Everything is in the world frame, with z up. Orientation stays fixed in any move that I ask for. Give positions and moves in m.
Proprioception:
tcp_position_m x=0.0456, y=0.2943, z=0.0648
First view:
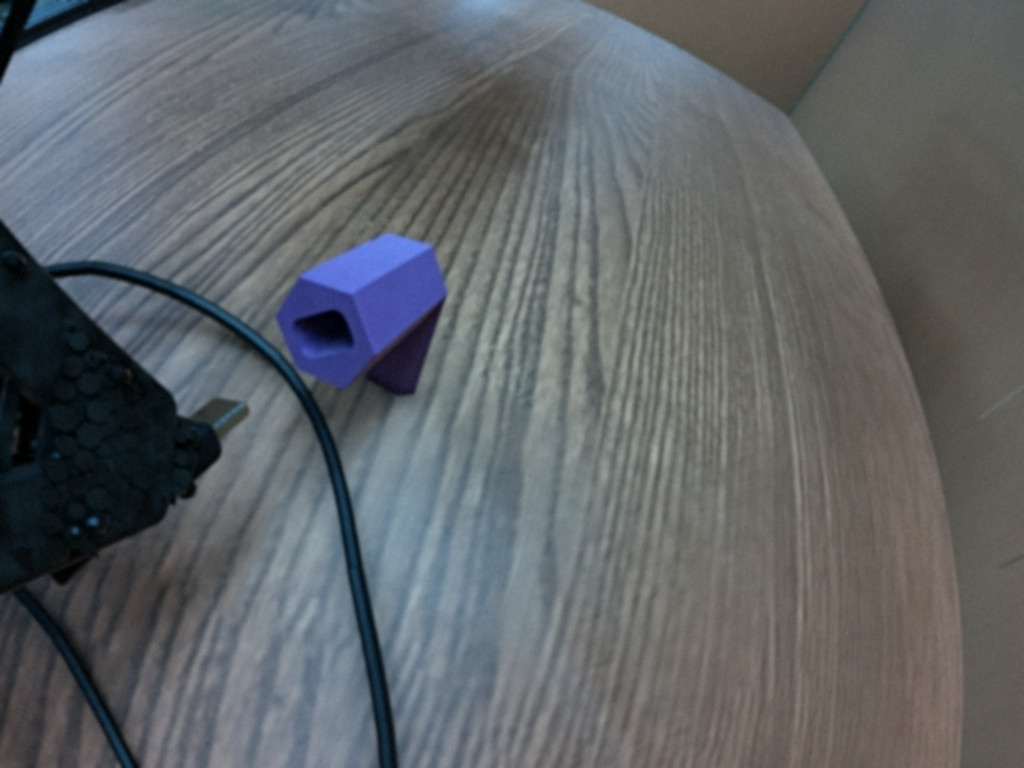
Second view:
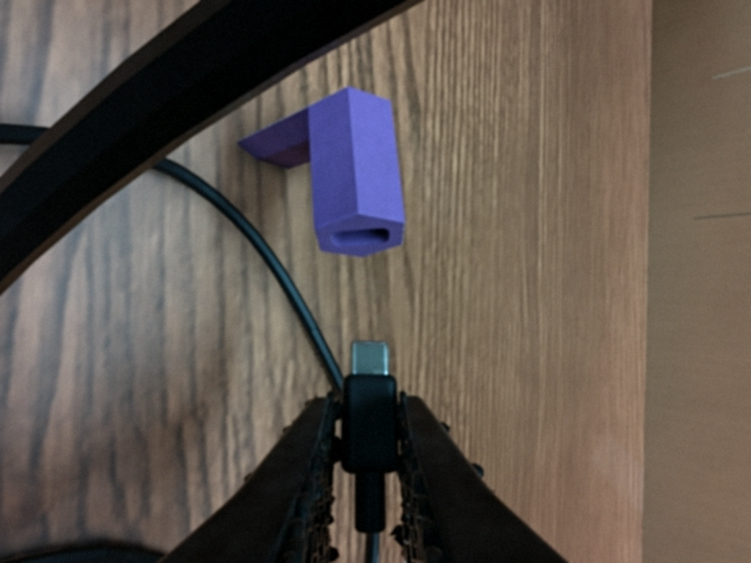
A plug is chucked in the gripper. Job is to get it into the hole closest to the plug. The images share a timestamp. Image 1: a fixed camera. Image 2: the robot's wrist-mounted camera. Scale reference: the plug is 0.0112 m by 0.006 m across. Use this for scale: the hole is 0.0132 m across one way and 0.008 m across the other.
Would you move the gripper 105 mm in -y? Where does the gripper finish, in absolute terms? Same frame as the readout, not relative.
x=0.0456, y=0.1893, z=0.0648
